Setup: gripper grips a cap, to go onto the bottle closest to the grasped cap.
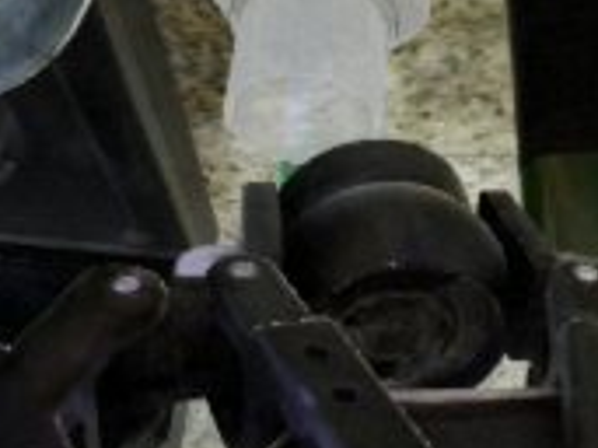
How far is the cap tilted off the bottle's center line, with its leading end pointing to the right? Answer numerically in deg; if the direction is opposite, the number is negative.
-9
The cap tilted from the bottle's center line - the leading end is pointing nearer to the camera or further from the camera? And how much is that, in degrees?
further, 23°
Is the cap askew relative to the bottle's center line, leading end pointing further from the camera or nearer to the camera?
further
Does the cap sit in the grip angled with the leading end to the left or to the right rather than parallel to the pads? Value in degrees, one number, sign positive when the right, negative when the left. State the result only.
-1
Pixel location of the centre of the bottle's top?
x=302, y=122
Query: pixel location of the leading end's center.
x=368, y=223
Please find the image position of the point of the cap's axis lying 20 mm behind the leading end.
x=381, y=283
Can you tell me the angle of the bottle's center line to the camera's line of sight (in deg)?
55°
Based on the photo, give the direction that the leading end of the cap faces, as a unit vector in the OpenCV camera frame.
[0.01, -0.54, 0.84]
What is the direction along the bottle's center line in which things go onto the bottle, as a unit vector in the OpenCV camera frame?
[0.15, -0.82, 0.55]
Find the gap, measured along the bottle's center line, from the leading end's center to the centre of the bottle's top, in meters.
0.0292 m
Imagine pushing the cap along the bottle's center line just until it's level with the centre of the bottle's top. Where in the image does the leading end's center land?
x=374, y=120
